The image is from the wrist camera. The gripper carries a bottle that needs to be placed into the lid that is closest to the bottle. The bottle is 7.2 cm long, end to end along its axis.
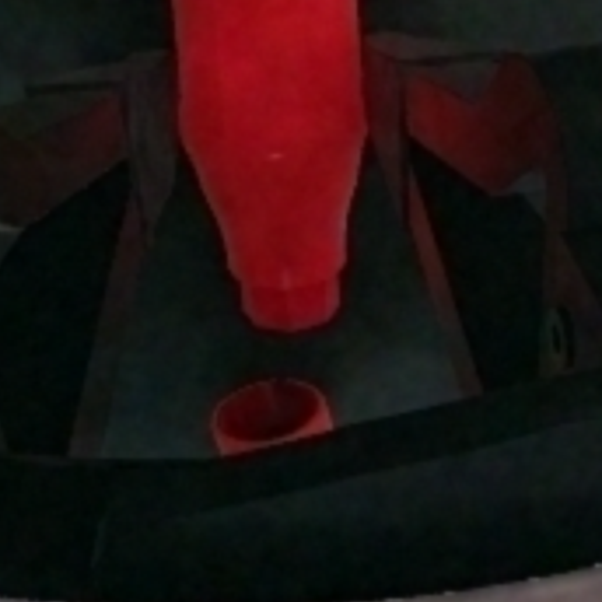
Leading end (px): (291, 307)
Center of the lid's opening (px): (267, 410)
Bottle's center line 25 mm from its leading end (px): (279, 173)
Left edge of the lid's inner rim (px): (219, 421)
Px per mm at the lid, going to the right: 5.7

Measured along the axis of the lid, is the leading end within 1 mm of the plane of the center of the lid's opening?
No
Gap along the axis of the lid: 20.6 mm
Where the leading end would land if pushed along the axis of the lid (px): (317, 400)
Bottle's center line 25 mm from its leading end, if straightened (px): (256, 175)

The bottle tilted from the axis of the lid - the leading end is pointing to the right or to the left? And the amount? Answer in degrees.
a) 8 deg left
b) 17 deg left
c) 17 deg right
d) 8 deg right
a

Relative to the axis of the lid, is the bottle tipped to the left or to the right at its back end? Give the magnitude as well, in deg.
8 deg right
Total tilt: 8 deg
